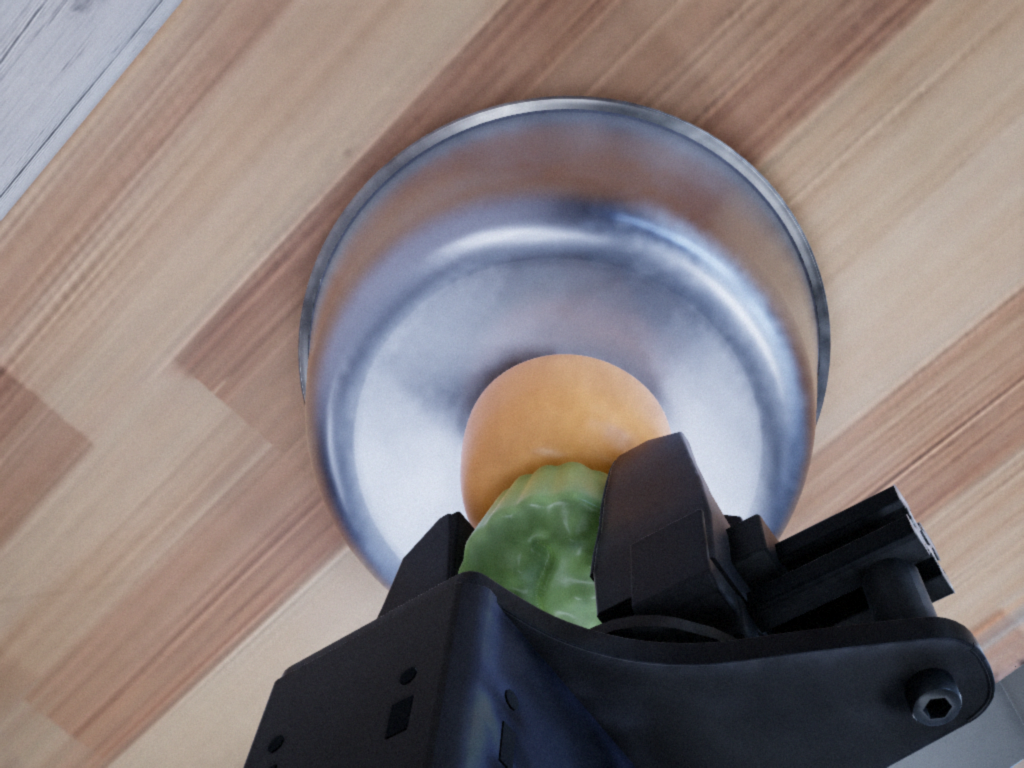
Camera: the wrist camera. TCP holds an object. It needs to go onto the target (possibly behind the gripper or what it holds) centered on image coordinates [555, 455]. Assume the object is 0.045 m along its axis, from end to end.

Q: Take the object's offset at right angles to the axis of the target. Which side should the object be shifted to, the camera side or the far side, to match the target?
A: The far side, 4.7 mm.
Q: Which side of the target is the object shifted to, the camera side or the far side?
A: The camera side, 4.7 mm.
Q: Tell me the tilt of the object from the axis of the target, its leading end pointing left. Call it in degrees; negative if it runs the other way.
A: 1
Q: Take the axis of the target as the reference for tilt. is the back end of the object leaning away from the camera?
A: yes
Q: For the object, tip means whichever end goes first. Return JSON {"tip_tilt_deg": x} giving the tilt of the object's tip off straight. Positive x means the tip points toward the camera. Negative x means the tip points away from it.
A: {"tip_tilt_deg": 8}
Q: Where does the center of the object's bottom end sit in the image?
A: (567, 441)
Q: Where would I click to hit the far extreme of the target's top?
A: (545, 649)
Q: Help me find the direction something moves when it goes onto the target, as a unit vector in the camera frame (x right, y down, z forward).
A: [0.06, -0.36, 0.93]
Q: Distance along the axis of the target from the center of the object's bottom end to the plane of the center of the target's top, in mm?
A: 3.8 mm
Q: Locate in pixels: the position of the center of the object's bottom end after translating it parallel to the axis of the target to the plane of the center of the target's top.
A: (568, 433)
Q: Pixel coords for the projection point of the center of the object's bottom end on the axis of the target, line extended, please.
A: (554, 464)
